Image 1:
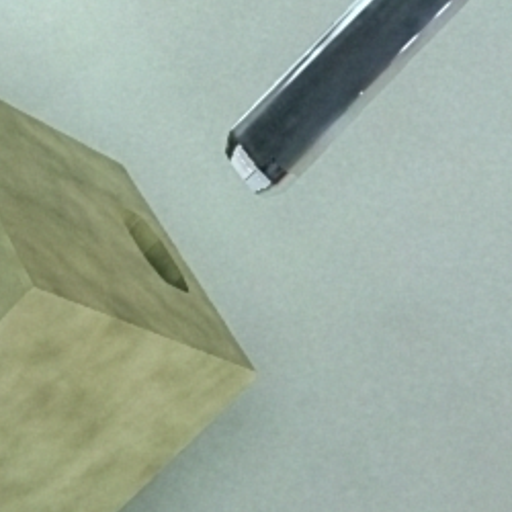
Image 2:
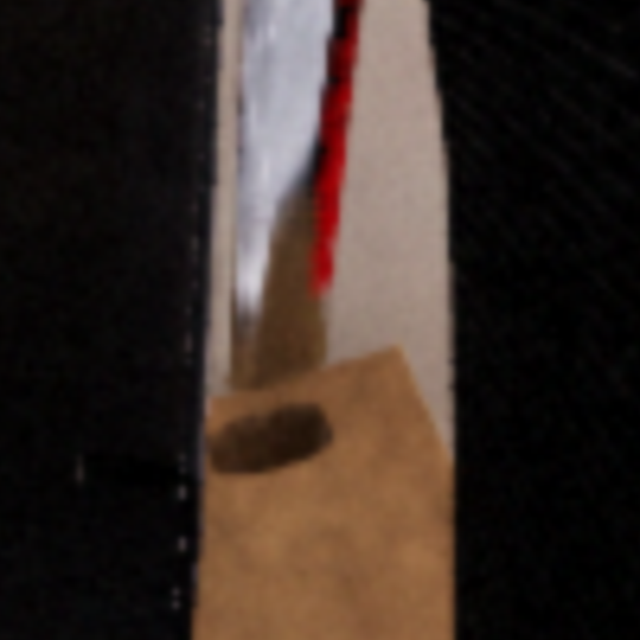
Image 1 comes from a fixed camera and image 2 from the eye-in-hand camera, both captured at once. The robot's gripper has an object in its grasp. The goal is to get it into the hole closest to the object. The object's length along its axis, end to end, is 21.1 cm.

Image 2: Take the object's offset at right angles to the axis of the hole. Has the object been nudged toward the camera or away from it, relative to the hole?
Away from it
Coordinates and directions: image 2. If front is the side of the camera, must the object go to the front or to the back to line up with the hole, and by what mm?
To the front, 2 mm.
